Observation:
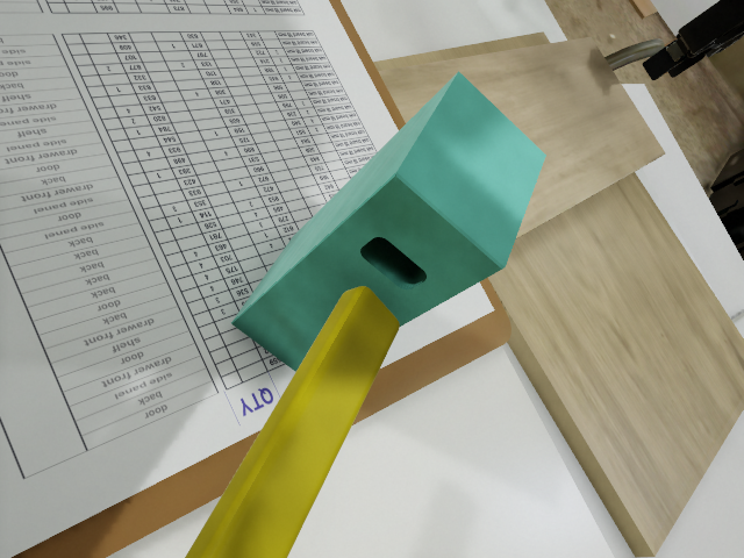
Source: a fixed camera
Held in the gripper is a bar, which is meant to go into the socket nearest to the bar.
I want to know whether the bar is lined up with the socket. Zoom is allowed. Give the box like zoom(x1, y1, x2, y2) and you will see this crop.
zoom(120, 170, 470, 520)
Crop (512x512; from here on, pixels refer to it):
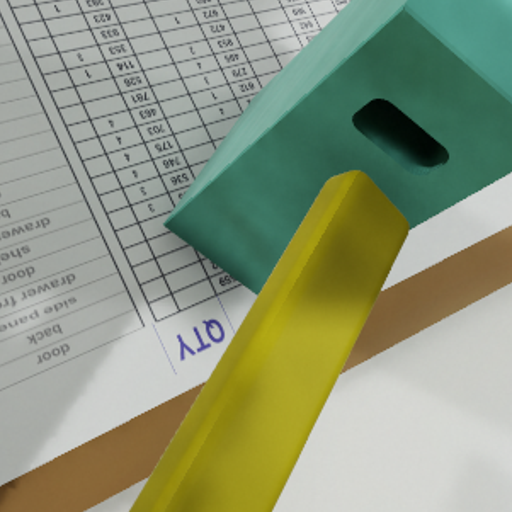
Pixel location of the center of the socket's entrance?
(400, 138)
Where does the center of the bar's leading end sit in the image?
(372, 198)
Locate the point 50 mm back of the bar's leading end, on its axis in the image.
(221, 477)
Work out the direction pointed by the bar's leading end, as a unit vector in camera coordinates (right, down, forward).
[0.39, -0.68, 0.62]
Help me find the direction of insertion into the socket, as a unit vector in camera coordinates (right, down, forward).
[0.38, -0.69, 0.61]
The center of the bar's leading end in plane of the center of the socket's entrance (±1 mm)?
no
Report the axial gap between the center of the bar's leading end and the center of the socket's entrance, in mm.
12.3 mm
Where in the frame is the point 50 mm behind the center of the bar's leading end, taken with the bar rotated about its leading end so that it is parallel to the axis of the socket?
(223, 479)
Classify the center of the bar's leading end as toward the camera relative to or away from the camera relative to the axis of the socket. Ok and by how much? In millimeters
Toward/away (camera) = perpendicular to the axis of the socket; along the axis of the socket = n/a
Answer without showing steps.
away, 2.1 mm
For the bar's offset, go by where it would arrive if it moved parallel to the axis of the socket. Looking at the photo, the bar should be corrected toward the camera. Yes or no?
Yes
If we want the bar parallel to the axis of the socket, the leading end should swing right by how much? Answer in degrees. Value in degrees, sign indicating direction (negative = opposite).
-0.4
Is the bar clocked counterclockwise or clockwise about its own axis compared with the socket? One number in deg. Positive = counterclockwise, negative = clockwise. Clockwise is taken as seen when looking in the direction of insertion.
-13.0
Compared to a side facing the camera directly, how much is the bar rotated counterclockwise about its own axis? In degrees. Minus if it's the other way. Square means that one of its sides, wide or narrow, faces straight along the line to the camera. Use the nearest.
-30.8
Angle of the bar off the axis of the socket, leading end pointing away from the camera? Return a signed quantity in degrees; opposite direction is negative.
0.5
